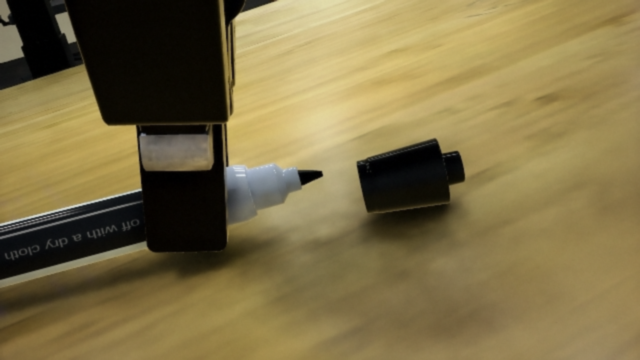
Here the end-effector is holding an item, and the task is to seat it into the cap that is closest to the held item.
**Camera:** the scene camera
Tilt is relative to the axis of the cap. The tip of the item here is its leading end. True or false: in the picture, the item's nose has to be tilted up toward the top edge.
False

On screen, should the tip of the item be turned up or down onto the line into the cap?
down

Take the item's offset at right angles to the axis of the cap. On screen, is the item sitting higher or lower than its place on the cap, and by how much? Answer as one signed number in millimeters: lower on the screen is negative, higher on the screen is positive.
+6.5 mm

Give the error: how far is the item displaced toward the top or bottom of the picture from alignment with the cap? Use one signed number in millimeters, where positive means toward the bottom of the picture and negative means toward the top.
-6.5 mm

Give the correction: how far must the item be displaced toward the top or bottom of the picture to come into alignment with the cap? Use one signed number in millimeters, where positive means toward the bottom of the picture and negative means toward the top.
+6.5 mm

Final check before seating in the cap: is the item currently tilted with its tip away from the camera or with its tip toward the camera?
It is tilted with its tip 4° away from the camera.

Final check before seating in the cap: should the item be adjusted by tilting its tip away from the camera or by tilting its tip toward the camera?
It should be adjusted by tilting its tip 4° toward the camera.

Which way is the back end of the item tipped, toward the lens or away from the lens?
Toward the lens
